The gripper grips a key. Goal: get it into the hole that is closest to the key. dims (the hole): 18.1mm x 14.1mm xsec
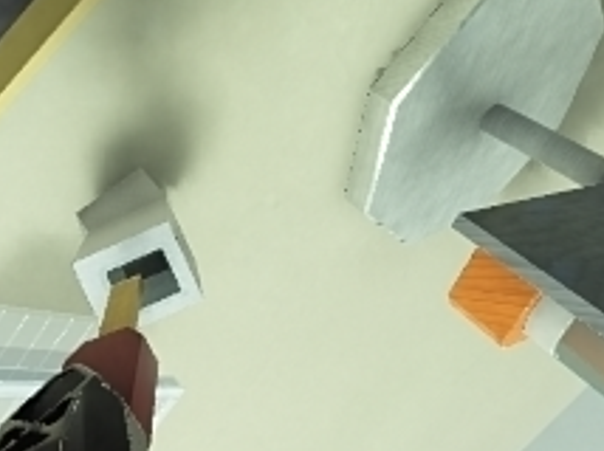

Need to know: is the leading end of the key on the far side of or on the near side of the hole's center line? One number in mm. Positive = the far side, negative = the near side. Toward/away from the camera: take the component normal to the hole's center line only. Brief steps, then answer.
Leading end at [128, 281], hole at [143, 281]
Gap along the axis ≈ 9.3 mm
Pushed straight in, it lands at [130, 272]
Its miss has a component of 7.9 px to the near side
Scale that way ≈ 3.41 px/mm
Offset = 7.9 / 3.41 = 2.3 mm
Answer: -2.3
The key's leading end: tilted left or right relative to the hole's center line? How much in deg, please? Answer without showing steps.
right, 2°
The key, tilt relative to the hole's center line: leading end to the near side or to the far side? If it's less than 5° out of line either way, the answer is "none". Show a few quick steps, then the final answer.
If it were straight, the key would be seen about 17° from end-on
It's seen about 32° from end-on
Its back end leans 32 - 17 = 15° to the far side, so its leading end points to the near side
Answer: near side
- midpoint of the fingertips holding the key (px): [84, 396]
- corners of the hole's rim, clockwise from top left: [104, 272], [162, 247], [182, 291], [125, 316]
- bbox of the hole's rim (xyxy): [104, 247, 182, 316]
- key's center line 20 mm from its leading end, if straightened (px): [123, 306]
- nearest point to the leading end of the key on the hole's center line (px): [142, 292]
